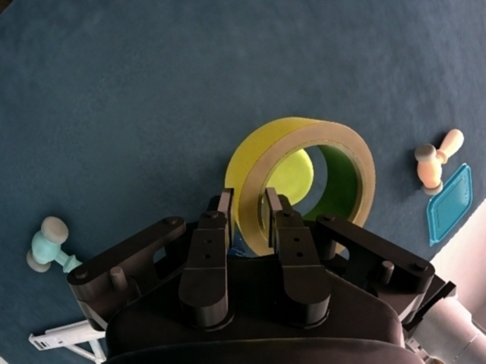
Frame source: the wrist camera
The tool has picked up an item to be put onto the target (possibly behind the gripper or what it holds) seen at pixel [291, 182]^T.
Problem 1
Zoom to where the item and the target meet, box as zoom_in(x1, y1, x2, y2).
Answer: zoom_in(200, 80, 420, 300)
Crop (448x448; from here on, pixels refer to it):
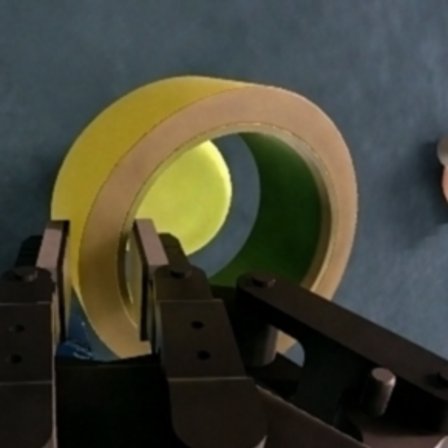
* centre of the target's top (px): (186, 209)
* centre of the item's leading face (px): (179, 204)
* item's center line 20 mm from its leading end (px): (200, 220)
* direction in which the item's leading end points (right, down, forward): [-0.22, -0.29, 0.93]
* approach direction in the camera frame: [-0.18, -0.27, 0.95]
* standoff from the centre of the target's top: 4 mm
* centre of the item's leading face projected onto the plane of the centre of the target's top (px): (176, 202)
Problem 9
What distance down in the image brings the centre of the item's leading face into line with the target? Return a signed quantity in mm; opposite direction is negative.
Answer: 3
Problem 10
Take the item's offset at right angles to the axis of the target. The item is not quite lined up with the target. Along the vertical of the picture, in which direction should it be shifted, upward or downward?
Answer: Downward
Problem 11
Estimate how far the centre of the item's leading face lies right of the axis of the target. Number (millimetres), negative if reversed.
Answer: -4
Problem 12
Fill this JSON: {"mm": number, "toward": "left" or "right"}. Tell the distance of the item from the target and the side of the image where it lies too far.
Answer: {"mm": 4, "toward": "left"}
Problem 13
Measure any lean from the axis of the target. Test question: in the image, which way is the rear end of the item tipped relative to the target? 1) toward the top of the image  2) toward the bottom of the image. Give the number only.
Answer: 2
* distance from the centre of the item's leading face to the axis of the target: 5 mm
